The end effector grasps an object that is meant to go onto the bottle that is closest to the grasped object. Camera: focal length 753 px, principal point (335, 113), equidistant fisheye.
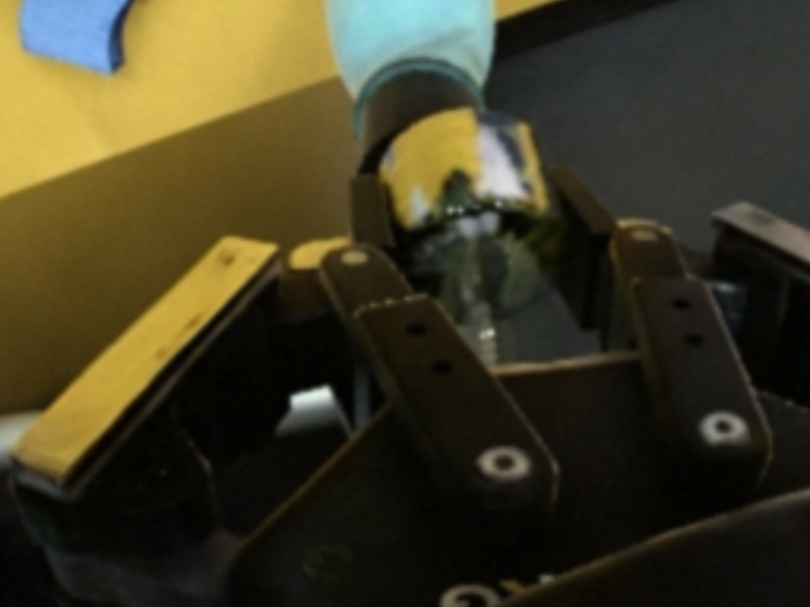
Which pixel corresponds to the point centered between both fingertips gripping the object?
(460, 207)

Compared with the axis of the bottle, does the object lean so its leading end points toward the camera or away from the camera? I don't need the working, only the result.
Toward

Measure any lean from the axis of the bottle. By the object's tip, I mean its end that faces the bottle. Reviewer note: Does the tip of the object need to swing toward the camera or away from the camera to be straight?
The tip needs to swing 7° away from the camera.

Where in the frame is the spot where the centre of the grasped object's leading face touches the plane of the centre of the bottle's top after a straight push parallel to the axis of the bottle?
(458, 151)

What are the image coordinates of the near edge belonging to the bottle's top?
(417, 124)

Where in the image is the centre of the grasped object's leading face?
(462, 175)

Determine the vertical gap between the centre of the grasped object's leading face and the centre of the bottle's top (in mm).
10.0 mm

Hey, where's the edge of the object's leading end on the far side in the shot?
(467, 233)

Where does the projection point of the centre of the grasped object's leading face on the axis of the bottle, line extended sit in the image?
(427, 206)

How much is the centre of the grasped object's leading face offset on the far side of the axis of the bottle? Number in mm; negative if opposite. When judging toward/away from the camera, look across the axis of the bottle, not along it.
-7.9

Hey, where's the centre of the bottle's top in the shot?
(425, 182)
